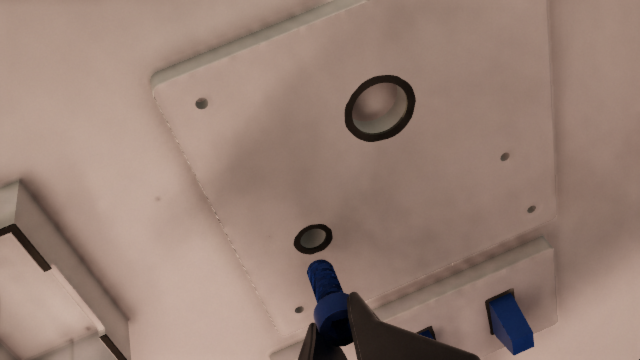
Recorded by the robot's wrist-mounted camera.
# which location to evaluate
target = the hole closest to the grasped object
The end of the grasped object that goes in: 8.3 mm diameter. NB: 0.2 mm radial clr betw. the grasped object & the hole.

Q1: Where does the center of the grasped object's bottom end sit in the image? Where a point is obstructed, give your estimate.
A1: [320, 270]

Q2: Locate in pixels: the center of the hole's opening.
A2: [313, 239]

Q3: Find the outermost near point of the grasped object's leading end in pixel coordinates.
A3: [315, 260]

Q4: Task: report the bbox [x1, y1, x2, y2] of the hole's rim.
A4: [300, 228, 326, 249]

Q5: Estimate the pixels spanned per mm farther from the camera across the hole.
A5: 2.2

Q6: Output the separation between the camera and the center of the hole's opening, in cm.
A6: 21.0 cm

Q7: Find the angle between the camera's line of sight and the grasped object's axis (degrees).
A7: 36.7

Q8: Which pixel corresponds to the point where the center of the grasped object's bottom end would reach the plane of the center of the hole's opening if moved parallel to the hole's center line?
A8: [309, 245]

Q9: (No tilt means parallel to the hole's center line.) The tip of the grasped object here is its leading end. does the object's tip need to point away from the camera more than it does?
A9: no

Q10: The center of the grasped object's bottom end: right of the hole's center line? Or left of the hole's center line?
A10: Left

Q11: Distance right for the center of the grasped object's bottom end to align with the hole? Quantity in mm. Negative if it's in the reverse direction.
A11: 2.0

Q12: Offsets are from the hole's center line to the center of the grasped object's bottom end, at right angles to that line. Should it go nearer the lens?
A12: Yes

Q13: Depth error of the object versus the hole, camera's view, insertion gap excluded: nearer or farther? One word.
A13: farther
